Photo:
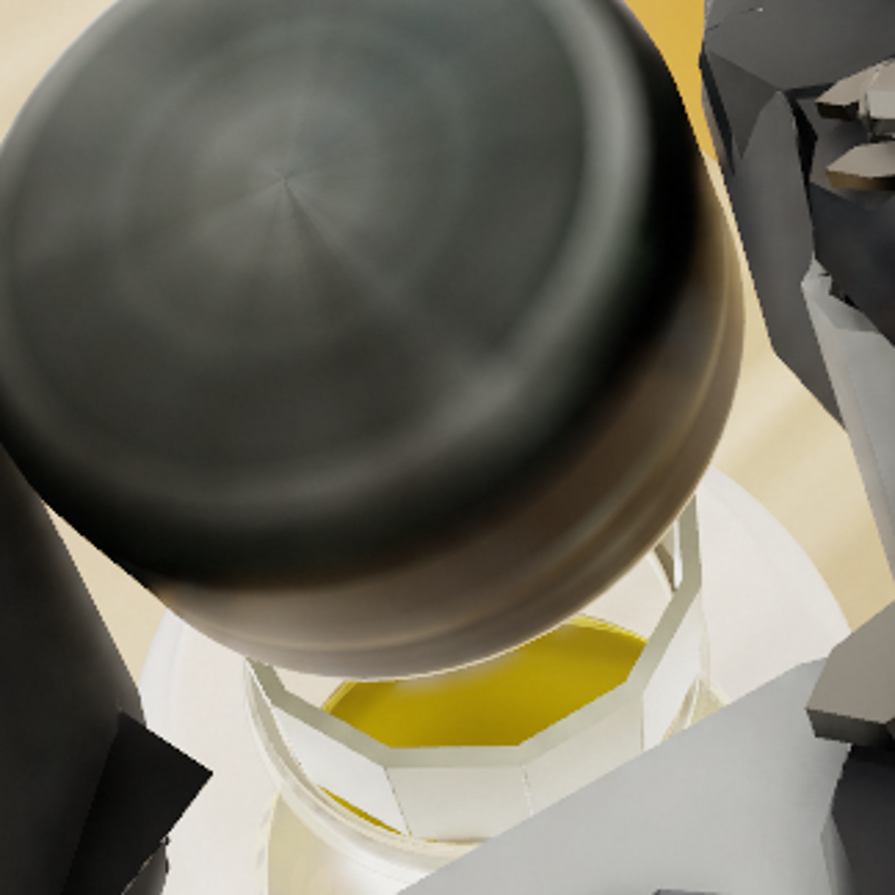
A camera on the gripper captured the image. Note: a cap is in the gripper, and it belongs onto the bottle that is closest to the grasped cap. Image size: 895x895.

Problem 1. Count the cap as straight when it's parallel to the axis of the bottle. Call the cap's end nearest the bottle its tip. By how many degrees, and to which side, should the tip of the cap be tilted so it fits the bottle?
12° to the left
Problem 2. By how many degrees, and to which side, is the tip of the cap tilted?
12° to the right
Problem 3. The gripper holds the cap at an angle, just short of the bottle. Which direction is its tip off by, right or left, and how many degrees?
Right, 12 degrees
